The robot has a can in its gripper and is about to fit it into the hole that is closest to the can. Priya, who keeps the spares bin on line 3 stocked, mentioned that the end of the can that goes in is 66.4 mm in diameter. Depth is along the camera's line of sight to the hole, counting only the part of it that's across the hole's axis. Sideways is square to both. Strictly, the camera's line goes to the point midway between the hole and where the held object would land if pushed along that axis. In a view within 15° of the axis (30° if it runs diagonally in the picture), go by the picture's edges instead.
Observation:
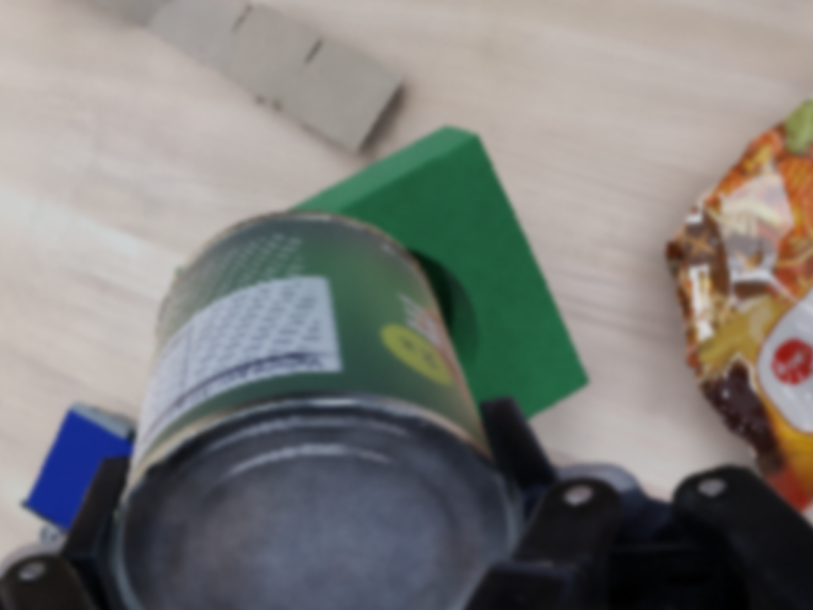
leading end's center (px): (299, 342)
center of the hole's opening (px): (378, 347)
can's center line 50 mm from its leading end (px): (310, 475)
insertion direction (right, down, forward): [-0.06, -0.15, 0.99]
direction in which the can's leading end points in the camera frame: [-0.01, -0.35, 0.94]
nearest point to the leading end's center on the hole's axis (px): (436, 452)
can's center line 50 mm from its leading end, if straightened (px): (324, 426)
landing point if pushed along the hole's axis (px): (276, 262)
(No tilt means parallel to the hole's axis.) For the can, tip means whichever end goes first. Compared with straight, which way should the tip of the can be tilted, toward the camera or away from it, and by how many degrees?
Away from the camera, 10°
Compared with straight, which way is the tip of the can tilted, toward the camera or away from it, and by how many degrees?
Toward the camera, 10°
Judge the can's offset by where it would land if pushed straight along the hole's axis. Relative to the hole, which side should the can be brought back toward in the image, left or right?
Right
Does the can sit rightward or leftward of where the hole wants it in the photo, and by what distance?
Leftward, 19.1 mm
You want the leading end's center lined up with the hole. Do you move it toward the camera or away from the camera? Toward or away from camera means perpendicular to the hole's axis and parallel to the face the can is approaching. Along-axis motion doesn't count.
away
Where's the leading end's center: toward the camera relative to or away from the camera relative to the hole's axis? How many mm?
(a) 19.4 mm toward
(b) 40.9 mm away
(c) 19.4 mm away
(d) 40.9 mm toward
d
